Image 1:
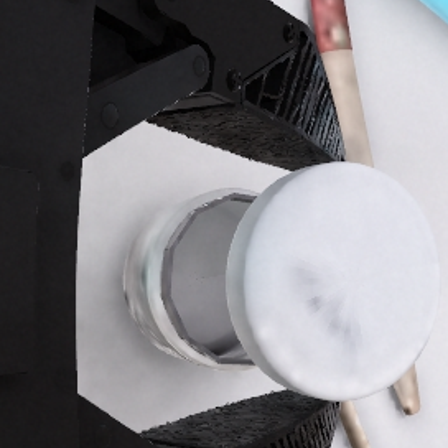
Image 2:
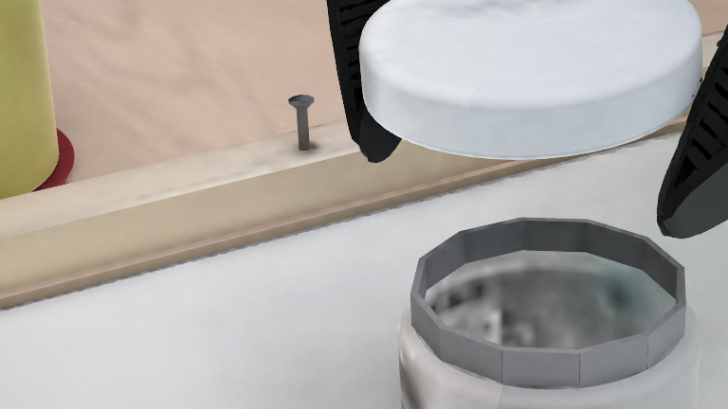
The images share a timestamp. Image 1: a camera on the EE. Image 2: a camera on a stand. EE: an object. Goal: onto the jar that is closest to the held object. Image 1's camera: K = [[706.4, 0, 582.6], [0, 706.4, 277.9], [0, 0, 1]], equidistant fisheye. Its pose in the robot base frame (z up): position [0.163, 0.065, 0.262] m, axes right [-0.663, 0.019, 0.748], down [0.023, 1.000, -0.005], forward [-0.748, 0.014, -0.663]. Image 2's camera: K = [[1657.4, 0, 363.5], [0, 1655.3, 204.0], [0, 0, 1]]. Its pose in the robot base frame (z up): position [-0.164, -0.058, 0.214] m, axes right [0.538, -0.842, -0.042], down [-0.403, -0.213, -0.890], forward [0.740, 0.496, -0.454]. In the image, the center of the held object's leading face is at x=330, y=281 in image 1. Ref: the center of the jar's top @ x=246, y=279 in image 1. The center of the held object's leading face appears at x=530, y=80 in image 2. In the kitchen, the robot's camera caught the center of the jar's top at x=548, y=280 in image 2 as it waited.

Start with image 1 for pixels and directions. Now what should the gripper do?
Swing the object's tail end 4° toward the viewer, pivoting on its leading end. Shift the object 0.5 mm toward the top of the picture and 6.5 mm toward the viewer. Then push it straight on.
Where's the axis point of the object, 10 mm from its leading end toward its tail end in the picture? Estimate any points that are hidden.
x=351, y=281
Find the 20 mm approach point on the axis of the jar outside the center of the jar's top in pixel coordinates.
x=271, y=279
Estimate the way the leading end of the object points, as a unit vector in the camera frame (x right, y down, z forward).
[-0.79, -0.01, 0.62]
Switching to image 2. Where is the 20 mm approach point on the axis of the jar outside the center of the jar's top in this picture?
x=549, y=186
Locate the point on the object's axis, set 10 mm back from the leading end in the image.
x=528, y=28
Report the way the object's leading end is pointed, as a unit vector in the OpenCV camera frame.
[0.09, 0.87, 0.49]
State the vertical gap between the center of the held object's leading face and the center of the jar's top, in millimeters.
43.8 mm
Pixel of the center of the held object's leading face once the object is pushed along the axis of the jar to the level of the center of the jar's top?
x=529, y=294
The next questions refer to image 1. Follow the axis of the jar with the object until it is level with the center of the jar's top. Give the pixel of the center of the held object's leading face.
x=265, y=281
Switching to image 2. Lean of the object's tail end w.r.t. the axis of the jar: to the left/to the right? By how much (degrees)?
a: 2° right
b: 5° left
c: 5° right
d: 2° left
d
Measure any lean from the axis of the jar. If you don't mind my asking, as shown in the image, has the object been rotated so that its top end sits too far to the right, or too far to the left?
Its top end sits 2° too far to the left.
